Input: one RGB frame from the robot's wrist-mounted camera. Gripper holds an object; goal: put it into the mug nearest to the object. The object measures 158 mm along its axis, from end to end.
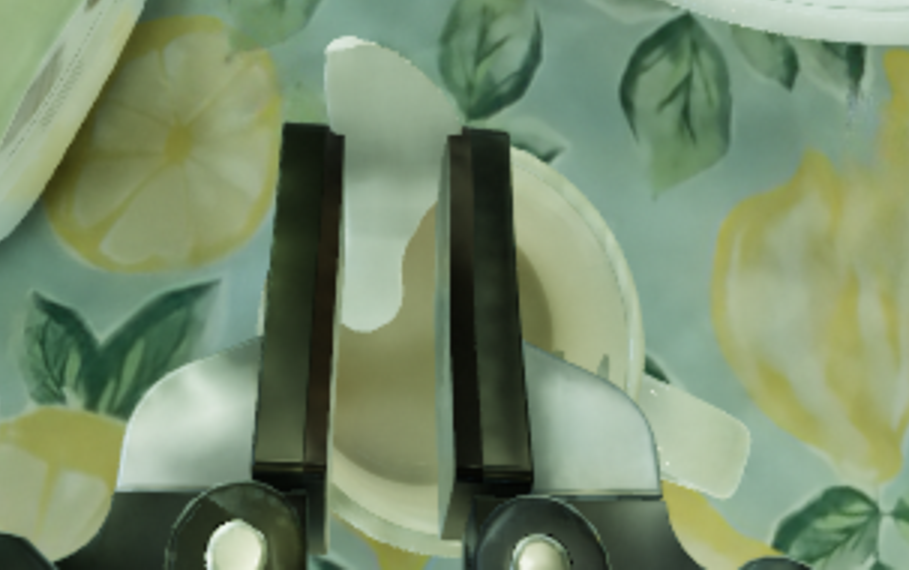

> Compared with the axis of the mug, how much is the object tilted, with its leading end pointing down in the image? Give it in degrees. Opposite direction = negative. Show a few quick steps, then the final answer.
Leading end at (363, 326)
50 mm back along its center line: (369, 278)
If it were straight, that would be at (369, 321)
The difference has a component of 43.2 px up in the image
At about 6.39 px/mm, that's 43.2 / 6.39 = 6.8 mm
Its rear end leans asin(6.8 / 50) = 8° that way, so its leading end points down in the image
=> +8

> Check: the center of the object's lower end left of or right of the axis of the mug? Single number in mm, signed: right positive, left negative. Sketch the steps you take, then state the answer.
Leading end at (363, 326), mug at (453, 330)
Gap along the axis ≈ 8.9 mm
Pushed straight in, it lands at (362, 326)
Its miss has a component of 91.2 px left
Scale that way ≈ 4.71 px/mm
Offset = 91.2 / 4.71 = 19.4 mm
=> -19.4
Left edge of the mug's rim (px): (273, 330)
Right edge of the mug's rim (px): (631, 330)
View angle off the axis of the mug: 5°
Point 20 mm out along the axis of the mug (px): (462, 329)
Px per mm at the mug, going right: 4.7
